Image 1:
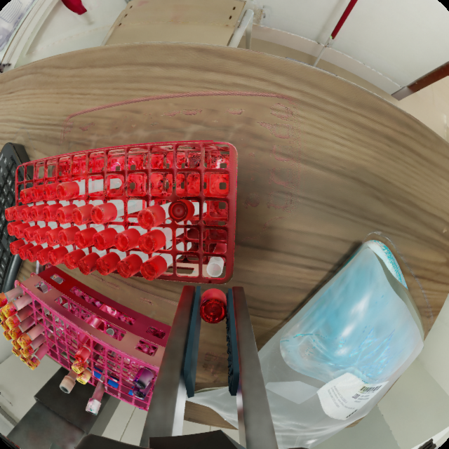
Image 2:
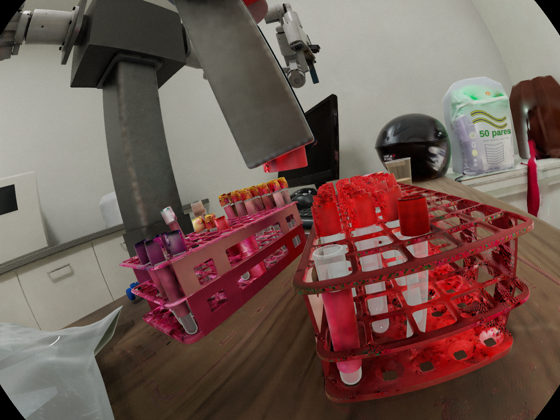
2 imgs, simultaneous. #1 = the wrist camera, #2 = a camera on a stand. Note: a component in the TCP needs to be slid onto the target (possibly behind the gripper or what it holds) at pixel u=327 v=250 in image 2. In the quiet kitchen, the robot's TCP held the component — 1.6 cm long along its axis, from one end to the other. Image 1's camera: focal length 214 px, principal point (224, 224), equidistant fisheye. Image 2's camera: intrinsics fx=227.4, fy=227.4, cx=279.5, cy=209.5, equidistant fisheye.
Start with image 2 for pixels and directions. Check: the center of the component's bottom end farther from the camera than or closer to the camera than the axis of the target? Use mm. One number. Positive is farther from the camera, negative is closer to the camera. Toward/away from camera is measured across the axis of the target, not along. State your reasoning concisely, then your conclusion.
Image 2: leading end at (286, 169), target at (327, 250)
Image 1: leading end at (213, 300), target at (214, 269)
Let g be the gap along the axis, d the offset away from image 2's camera, and s the offset to the right in image 2
s ≈ -7.1 mm
In image 2 it looks 28.3 mm out along the axis: 0.94 g + 0.34 d + 0.02 s = 28.3
In image 1 it looks 4.5 mm across the axis (right is positive): -0.92 d - 0.38 s = 4.5
Solving: g = 31.0 mm, d = -2.0 mm
Answer: -2.0

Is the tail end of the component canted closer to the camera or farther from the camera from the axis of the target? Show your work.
If it were straight, the component would be seen about 93° from end-on
It's seen about 87° from end-on
Its tail end leans 93 - 87 = 6° closer to the camera, so its leading end points farther from the camera
Answer: closer

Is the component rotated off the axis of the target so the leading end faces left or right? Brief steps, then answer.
Leading end at (286, 169)
10 mm back along its center line: (280, 139)
If it were straight, that would be at (278, 140)
The difference has a component of 3.1 px right
At about 3.05 px/mm, that's 3.1 / 3.05 = 1.0 mm
Its tail end leans asin(1.0 / 10) = 6° that way, so its leading end points left
Answer: left
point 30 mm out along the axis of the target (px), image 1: (208, 288)
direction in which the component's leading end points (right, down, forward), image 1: [-0.03, -0.04, 1.00]
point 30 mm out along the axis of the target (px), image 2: (307, 166)
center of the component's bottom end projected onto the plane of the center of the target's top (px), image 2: (308, 256)
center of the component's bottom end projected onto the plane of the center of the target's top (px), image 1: (218, 279)
